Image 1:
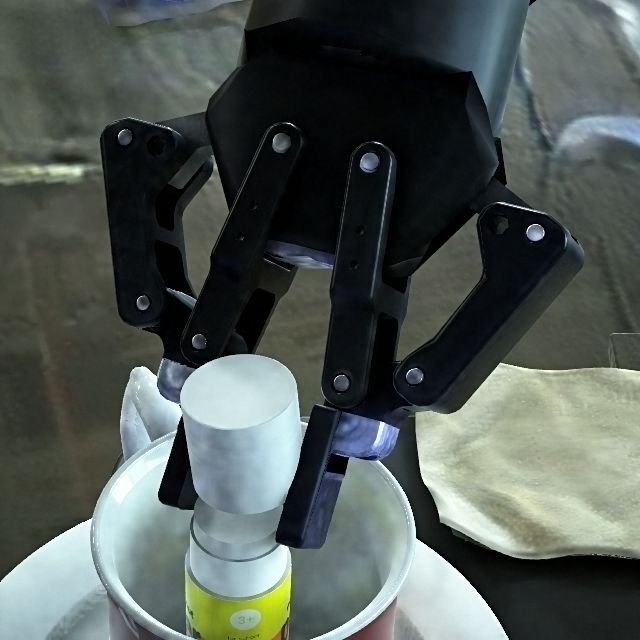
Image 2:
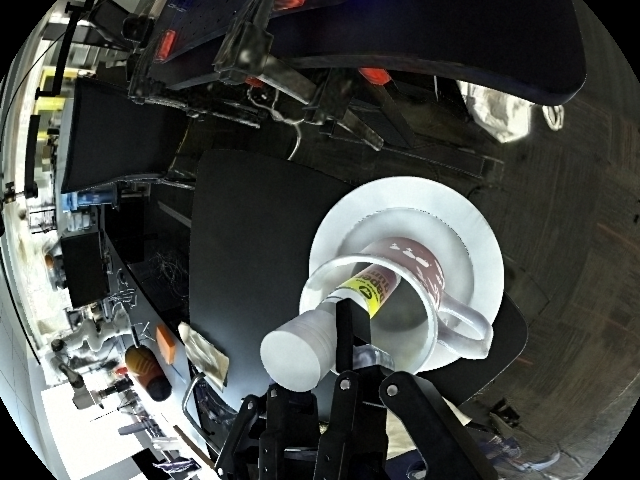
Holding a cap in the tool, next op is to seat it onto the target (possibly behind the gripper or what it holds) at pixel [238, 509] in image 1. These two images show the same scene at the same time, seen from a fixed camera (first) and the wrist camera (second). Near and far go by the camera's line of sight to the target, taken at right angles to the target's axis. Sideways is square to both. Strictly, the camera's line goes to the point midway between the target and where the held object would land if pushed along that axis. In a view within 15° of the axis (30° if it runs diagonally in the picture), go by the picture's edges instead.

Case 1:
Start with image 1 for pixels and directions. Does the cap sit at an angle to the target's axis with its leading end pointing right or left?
right
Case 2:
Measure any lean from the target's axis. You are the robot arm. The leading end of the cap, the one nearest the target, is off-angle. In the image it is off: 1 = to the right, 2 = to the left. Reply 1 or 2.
1
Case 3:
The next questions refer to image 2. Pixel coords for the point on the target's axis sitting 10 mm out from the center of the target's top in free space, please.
(322, 330)
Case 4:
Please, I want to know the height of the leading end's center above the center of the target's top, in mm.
12.0
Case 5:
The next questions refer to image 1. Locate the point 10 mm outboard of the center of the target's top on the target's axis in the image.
(239, 483)
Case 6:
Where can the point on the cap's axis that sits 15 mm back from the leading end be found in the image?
(243, 433)
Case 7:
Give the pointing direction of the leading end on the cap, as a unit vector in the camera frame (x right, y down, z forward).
[0.07, 0.79, 0.61]
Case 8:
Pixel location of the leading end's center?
(249, 474)
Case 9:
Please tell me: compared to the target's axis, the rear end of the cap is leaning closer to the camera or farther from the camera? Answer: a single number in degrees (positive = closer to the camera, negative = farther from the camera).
-1
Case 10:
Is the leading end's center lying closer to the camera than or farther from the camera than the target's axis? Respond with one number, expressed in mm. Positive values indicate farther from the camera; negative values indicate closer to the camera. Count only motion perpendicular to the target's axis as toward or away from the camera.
1.4
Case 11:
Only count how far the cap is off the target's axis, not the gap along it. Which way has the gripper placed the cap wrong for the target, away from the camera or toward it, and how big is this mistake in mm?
Away from the camera, 1.4 mm.
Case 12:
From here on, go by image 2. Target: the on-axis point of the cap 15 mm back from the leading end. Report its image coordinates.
(305, 348)
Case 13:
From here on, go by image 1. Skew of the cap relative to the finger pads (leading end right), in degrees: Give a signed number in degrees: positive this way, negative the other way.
2
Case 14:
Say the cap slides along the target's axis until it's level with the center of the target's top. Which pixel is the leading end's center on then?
(248, 505)
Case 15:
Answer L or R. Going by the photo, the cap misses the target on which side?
R
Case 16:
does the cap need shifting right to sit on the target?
no
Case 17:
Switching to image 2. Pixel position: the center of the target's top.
(331, 322)
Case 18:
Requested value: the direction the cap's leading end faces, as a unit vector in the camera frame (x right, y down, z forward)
[0.44, -0.05, 0.90]
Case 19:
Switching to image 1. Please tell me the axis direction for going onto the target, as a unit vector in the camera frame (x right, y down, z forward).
[-0.04, 0.78, 0.63]
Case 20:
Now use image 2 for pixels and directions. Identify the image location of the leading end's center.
(319, 336)
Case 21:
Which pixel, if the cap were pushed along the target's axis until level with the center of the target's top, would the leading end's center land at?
(330, 327)
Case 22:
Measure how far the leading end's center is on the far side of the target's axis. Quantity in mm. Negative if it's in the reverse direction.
2.5
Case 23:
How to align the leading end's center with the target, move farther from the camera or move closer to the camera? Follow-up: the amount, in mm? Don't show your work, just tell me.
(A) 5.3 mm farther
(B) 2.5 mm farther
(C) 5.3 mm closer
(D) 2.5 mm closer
D
